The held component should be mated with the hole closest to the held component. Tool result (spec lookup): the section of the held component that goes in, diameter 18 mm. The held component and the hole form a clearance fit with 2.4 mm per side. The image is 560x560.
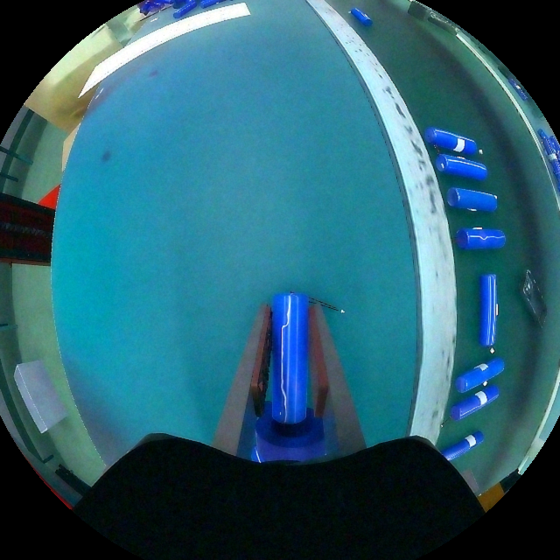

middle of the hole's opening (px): (292, 424)
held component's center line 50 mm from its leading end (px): (290, 327)

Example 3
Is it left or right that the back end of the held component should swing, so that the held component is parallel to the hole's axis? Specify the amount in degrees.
left, 1 degree

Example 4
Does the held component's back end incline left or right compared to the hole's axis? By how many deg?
right, 1 degree

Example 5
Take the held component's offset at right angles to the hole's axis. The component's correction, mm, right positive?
2 mm

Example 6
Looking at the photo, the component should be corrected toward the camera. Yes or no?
Yes

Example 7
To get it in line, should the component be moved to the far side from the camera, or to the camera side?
To the camera side, 3 mm.
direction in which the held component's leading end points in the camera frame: [-0.01, 0.99, -0.16]
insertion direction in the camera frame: [0.02, 1.00, -0.02]
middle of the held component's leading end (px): (289, 417)

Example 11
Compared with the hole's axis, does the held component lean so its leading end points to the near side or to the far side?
near side
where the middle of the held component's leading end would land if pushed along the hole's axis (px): (289, 420)
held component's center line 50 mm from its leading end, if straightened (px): (288, 329)
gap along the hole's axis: 3 mm
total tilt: 8 degrees
